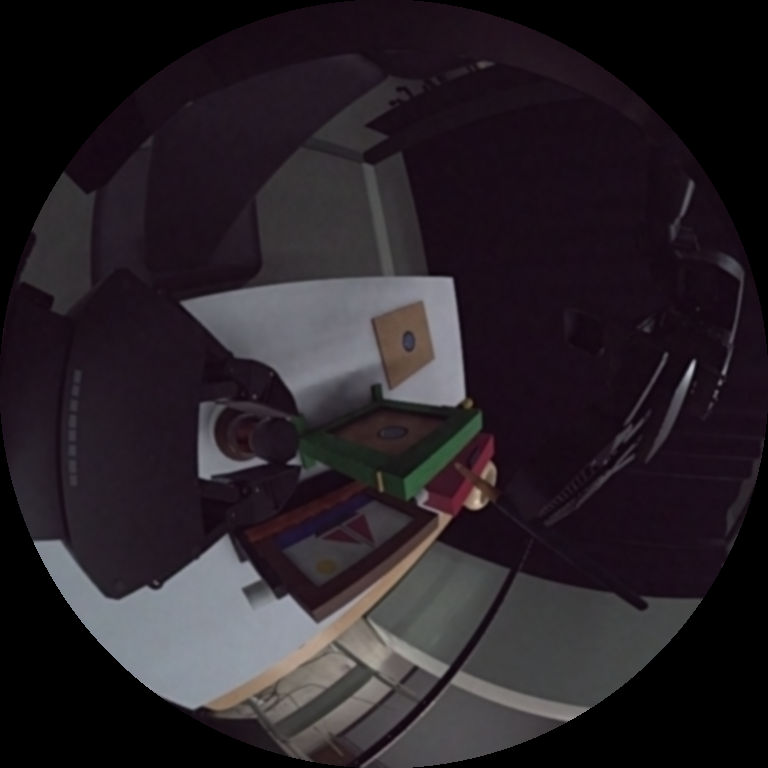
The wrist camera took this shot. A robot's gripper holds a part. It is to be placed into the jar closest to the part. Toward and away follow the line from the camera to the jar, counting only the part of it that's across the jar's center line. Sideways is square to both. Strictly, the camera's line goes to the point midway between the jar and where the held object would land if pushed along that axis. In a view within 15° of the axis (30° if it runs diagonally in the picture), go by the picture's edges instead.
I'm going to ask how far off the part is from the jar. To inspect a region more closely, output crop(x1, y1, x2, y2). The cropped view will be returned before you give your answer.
crop(220, 380, 320, 480)
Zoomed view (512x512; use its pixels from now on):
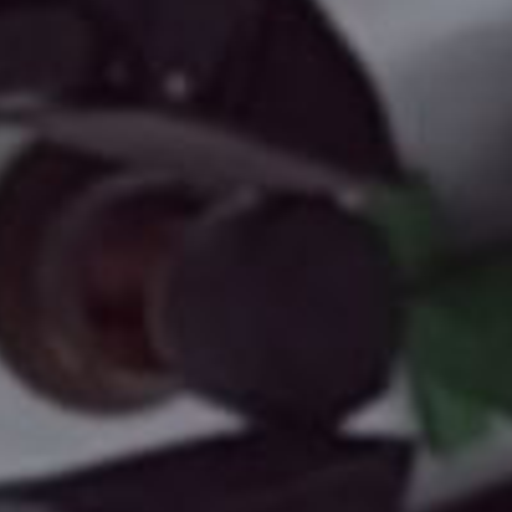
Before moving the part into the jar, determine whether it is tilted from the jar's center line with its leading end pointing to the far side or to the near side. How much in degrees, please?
near side, 8 degrees
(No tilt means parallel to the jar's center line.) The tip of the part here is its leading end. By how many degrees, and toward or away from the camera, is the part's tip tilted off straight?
8 degrees, toward the camera.
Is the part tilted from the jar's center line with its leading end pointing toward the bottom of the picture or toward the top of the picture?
down
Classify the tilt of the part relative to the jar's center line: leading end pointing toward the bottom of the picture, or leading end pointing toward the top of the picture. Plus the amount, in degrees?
down, 20 degrees
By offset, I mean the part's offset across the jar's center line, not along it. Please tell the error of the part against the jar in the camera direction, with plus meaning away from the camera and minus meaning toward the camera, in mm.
+2 mm
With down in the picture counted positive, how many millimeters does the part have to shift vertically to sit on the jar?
2 mm
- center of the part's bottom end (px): x=196, y=310
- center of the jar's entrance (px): x=158, y=295
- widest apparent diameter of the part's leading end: 138 px
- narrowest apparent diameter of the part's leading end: 104 px
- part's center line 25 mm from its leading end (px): x=311, y=312
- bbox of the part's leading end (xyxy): [143, 241, 247, 378]
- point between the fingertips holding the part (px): x=330, y=312
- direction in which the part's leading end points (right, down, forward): [-0.91, 0.13, 0.40]
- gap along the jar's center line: 10 mm
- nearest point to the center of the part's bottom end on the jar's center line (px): x=182, y=312
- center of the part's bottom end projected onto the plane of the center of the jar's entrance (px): x=172, y=293
